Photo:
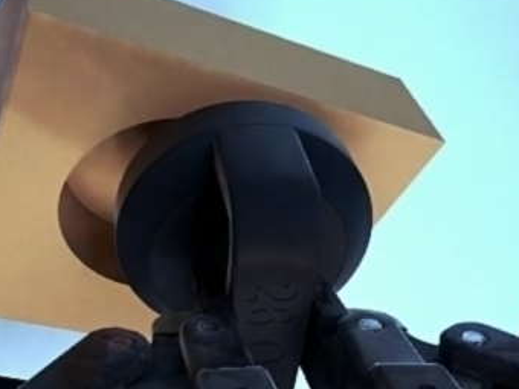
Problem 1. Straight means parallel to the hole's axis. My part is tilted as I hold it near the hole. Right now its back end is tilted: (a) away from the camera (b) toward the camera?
b
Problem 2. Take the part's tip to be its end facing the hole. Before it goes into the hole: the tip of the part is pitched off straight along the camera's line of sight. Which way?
Away from the lens
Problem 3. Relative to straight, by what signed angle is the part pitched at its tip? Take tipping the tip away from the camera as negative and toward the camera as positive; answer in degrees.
-8°
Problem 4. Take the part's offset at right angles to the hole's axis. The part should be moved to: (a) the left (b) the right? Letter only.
a
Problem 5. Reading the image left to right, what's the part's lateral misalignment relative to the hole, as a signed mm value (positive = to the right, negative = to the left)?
+20.3 mm
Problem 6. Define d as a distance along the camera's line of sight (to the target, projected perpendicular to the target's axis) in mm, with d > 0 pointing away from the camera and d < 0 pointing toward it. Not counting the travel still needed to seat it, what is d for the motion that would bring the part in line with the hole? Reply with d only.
6.1
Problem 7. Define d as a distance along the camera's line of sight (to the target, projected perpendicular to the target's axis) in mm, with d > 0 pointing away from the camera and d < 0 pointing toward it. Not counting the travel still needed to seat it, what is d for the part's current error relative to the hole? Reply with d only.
-6.1
